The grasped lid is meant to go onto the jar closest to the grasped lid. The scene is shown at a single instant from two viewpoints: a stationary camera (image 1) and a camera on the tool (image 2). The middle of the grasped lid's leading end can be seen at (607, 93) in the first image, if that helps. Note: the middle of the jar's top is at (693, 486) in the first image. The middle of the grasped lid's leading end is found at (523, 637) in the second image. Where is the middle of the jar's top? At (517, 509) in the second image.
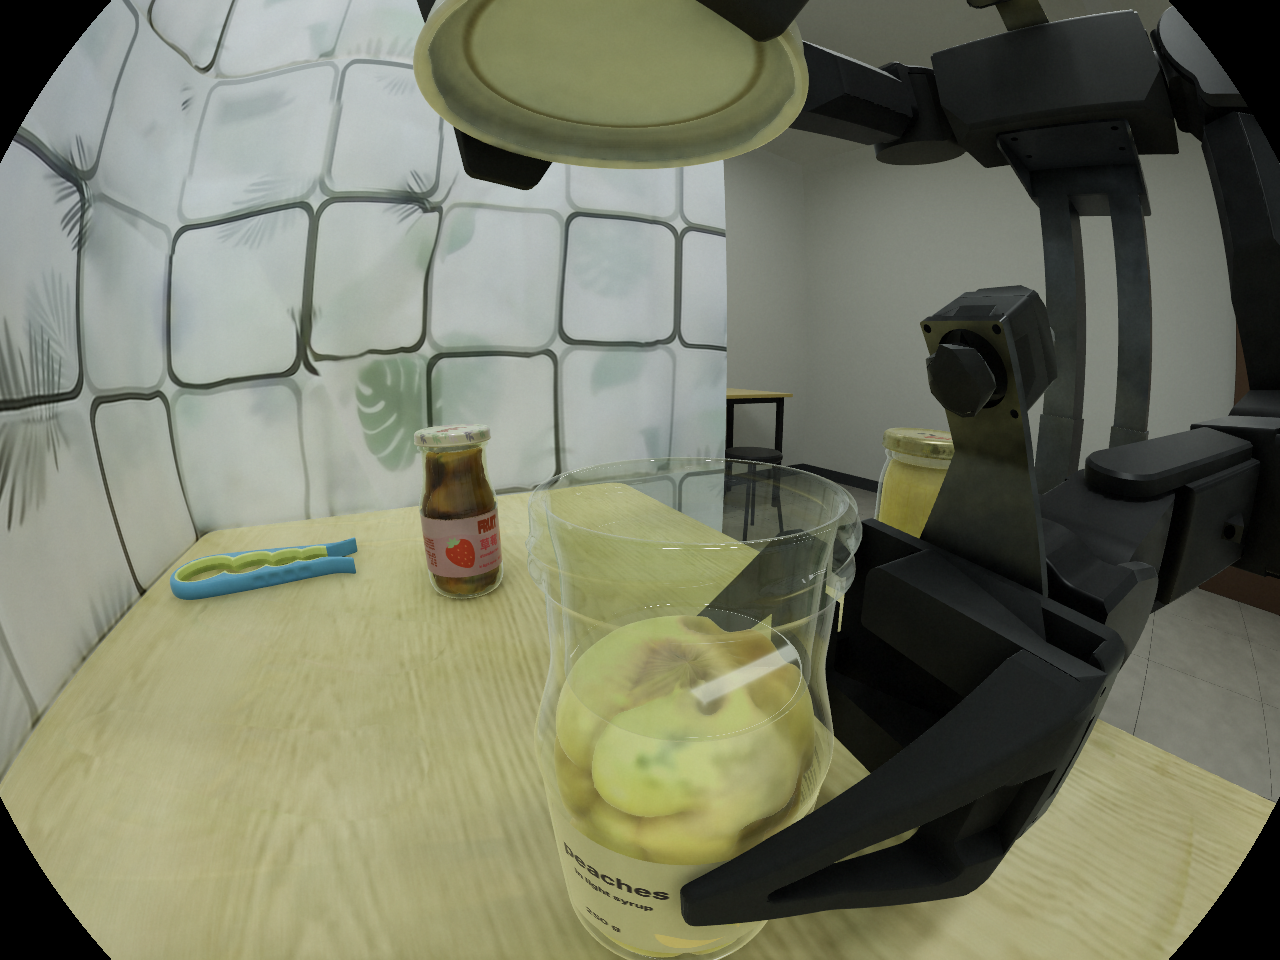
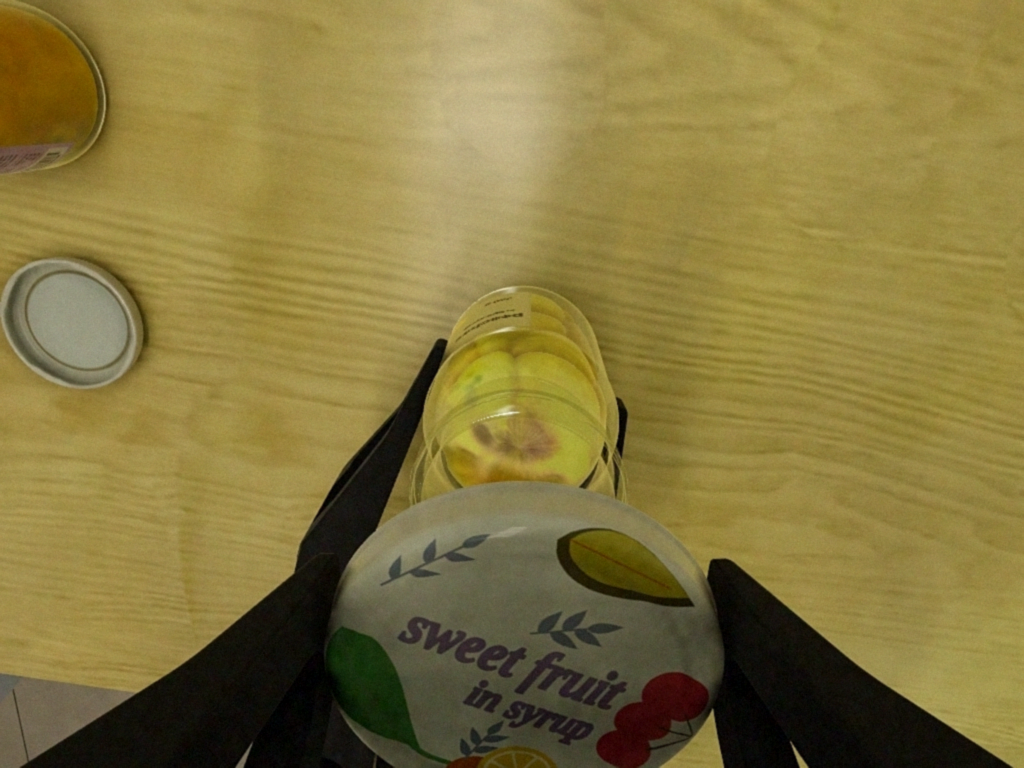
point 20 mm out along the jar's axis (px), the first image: (695, 363)
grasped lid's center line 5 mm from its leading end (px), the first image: (610, 70)
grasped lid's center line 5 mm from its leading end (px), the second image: (522, 663)
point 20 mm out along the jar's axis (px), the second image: (516, 557)
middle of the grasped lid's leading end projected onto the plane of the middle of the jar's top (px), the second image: (525, 454)
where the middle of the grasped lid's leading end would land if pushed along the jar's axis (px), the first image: (609, 499)

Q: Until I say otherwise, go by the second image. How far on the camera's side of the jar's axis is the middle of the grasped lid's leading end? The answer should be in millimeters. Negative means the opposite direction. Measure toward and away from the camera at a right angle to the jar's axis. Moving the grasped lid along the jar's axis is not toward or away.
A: 15

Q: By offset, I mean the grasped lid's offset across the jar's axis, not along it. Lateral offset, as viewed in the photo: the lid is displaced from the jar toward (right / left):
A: Right

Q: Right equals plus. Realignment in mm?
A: -1 mm

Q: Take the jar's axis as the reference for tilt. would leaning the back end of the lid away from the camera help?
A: no

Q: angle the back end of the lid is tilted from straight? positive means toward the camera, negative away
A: -5°

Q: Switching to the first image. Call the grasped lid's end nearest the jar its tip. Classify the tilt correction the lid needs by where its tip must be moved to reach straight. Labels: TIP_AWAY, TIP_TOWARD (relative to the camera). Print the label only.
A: TIP_AWAY

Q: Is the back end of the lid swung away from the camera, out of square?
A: Yes
